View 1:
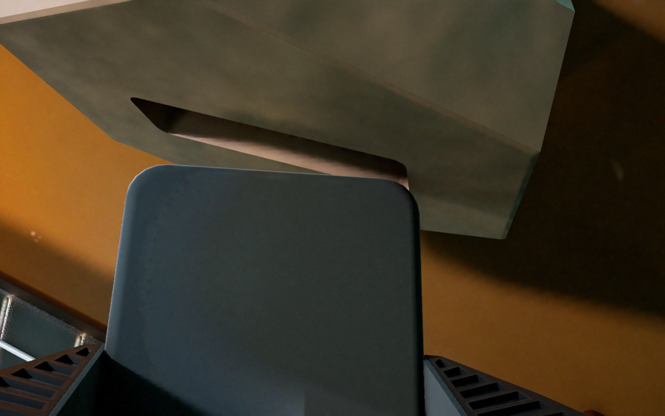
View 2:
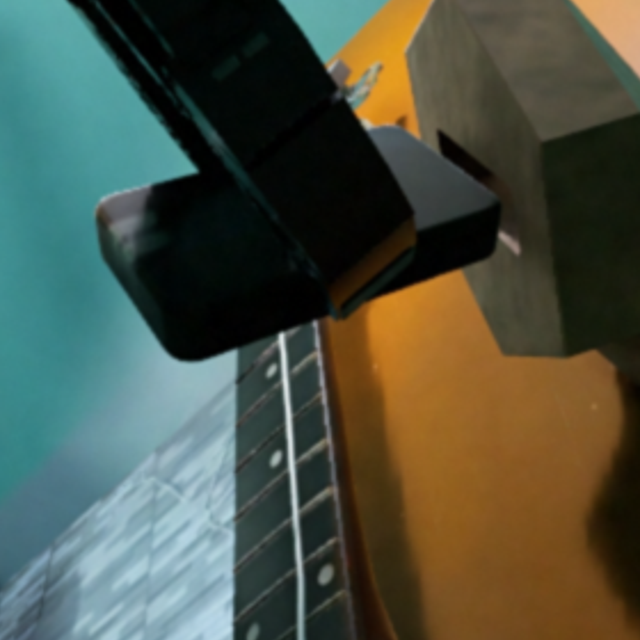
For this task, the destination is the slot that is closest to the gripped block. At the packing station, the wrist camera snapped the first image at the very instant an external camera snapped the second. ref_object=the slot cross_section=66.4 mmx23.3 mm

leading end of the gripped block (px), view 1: (275, 184)
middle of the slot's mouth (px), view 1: (270, 145)
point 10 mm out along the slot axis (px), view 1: (257, 185)
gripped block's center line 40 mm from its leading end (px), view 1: (266, 366)
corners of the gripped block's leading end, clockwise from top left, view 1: (145, 158), (405, 176), (390, 207), (154, 192)
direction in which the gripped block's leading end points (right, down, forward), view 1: [0.02, -0.92, 0.39]
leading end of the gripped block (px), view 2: (448, 183)
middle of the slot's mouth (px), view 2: (475, 187)
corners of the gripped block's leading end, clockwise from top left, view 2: (401, 122), (507, 200), (499, 249), (398, 169)
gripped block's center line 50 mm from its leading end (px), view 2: (310, 225)
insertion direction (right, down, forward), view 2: [0.94, -0.29, 0.16]
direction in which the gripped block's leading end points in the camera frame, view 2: [0.84, -0.29, 0.46]
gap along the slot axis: 10.5 mm
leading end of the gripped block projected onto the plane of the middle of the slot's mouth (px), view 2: (479, 174)
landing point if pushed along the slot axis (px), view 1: (290, 141)

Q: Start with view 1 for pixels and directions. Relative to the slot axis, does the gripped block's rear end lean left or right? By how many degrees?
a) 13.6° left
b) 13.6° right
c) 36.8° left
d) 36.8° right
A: b

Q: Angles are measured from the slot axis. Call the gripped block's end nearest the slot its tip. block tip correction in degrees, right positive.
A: 13.6

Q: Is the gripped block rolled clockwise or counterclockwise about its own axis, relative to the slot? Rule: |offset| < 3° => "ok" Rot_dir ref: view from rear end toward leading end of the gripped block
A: clockwise

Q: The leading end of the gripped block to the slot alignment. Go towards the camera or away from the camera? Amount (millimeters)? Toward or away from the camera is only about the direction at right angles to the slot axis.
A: away, 8.3 mm

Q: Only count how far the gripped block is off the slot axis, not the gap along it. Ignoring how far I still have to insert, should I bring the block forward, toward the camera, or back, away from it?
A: I should bring it back.

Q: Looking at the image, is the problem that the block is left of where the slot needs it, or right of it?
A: It's right of it.

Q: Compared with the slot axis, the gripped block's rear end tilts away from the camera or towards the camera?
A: towards

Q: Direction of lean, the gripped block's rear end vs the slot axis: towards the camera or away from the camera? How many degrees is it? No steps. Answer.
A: towards, 12.3°

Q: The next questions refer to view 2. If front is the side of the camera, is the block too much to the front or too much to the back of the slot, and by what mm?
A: Too much to the front, 8.4 mm.

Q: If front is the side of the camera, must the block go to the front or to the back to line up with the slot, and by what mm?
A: To the back, 8.4 mm.
